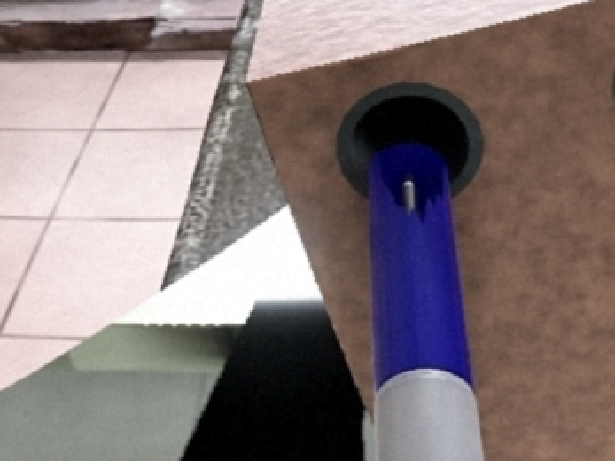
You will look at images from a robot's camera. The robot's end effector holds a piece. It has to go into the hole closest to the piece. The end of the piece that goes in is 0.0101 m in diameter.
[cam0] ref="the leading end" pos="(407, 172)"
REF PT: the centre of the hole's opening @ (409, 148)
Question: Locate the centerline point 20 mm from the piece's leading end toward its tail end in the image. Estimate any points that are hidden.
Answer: (415, 278)

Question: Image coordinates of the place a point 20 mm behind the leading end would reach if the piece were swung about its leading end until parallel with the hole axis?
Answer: (415, 258)

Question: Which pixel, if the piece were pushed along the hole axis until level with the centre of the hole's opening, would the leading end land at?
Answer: (407, 163)

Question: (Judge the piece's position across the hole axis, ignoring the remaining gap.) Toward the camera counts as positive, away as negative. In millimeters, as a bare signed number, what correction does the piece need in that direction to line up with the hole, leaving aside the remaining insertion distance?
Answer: 2

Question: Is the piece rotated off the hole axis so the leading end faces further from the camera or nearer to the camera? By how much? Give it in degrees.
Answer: 8° nearer

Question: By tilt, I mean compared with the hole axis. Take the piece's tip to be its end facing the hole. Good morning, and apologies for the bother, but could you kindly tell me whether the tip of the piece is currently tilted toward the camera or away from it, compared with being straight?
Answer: Toward
